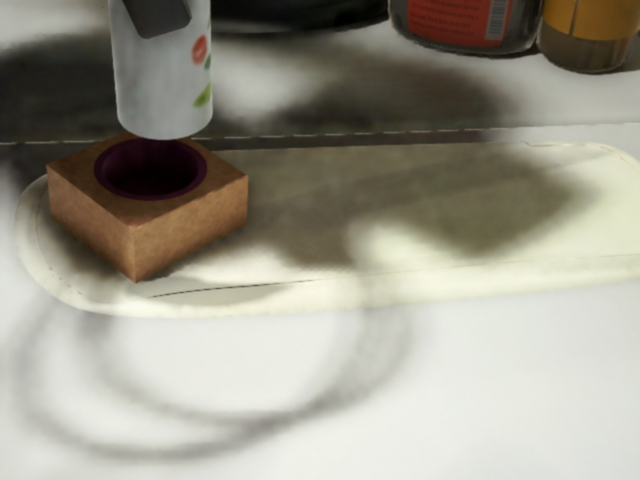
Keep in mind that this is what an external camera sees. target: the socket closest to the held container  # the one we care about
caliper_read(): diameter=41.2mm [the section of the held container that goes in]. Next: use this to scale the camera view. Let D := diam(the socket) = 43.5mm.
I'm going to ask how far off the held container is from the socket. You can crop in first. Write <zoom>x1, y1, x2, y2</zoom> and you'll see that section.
<zoom>30, 10, 290, 270</zoom>
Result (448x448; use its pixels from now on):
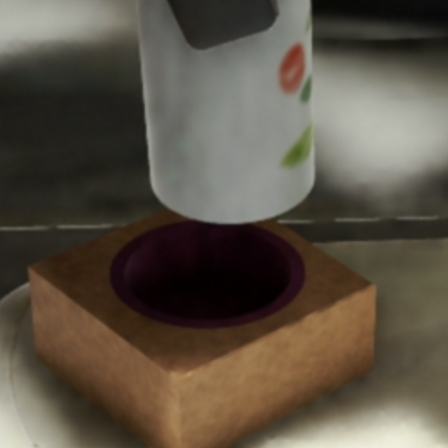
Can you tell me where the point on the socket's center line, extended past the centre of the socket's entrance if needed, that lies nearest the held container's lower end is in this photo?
(205, 173)
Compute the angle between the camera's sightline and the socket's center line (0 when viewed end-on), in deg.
56
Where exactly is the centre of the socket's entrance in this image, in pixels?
(208, 271)
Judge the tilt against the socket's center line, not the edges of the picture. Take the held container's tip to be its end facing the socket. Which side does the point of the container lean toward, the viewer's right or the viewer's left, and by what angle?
The viewer's right, 2°
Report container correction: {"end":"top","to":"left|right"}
{"end":"top","to":"right"}
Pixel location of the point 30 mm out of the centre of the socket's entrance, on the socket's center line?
(205, 174)
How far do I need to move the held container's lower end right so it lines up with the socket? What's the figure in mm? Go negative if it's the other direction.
-6.9
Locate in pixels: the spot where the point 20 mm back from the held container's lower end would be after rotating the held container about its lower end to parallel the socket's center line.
(232, 108)
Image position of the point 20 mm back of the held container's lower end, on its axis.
(229, 110)
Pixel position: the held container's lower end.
(233, 177)
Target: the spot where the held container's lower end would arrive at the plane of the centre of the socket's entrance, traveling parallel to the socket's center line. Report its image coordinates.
(234, 276)
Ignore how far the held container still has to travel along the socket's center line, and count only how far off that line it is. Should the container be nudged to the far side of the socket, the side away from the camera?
Yes
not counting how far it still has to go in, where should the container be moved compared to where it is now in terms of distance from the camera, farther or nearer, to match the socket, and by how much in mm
farther, 2.4 mm
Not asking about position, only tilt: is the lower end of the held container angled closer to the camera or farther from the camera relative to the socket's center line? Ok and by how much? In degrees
2 degrees farther
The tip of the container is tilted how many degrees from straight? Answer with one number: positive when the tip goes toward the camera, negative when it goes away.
-2°
